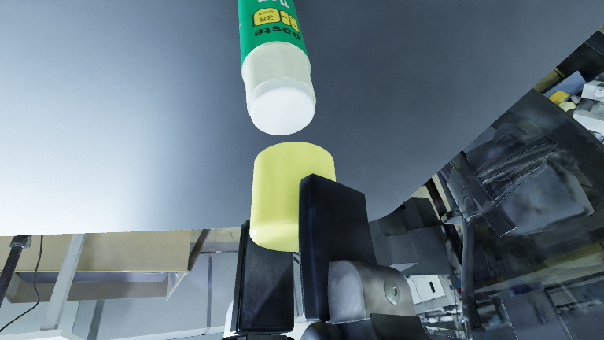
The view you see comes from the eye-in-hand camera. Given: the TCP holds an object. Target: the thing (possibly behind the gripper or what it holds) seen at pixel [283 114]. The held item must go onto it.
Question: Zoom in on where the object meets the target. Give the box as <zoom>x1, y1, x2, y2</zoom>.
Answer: <zoom>170, 80, 410, 320</zoom>
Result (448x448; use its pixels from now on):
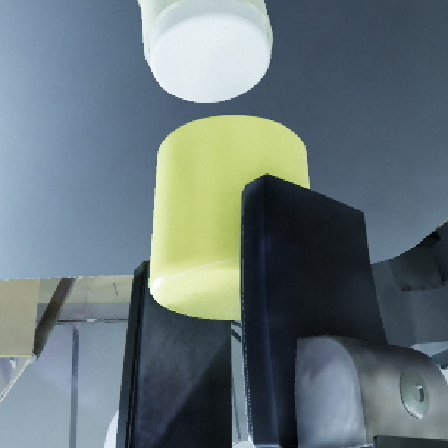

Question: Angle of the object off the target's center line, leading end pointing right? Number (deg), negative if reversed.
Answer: 7.0

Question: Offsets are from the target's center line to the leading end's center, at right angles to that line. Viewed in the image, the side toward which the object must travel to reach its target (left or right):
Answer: Left

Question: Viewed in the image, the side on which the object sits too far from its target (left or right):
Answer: Right

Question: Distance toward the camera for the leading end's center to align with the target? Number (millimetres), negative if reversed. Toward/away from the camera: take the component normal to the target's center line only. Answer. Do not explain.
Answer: 13

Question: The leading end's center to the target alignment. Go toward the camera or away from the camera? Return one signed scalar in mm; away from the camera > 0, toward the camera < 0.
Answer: -13
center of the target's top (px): (212, 64)
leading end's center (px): (232, 160)
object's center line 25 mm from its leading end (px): (234, 274)
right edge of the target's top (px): (272, 54)
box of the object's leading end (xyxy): [158, 114, 305, 196]
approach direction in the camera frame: [-0.15, -0.82, 0.55]
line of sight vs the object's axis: 56.5°
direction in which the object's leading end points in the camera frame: [-0.03, -0.84, 0.54]
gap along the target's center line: 16 mm
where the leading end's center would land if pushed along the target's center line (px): (222, 103)
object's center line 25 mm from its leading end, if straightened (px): (250, 271)
